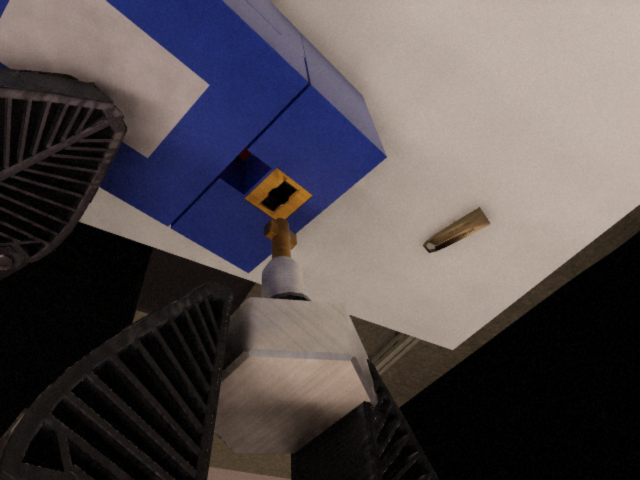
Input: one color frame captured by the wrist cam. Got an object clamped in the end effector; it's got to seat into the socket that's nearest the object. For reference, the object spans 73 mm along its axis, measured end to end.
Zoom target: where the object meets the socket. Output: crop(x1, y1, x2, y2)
crop(220, 140, 370, 290)
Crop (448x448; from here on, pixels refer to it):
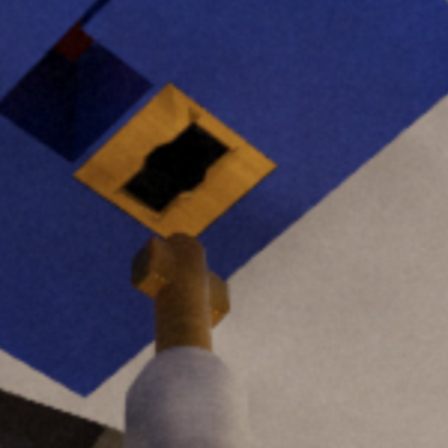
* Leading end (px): (178, 241)
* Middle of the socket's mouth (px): (175, 170)
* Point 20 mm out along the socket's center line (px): (179, 276)
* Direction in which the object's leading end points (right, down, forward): [-0.10, -0.59, 0.80]
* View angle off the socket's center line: 36 degrees
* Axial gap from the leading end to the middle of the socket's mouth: 13.2 mm
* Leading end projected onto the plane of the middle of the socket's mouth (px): (176, 174)
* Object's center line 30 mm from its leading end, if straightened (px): (186, 432)
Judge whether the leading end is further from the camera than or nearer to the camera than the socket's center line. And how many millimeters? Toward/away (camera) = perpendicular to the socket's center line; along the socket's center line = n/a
Further, 0.5 mm
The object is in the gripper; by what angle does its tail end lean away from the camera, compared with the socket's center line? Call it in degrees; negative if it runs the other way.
-5
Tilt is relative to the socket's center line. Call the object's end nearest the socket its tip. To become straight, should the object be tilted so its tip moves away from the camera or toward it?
It should be tilted so its tip moves toward the camera.
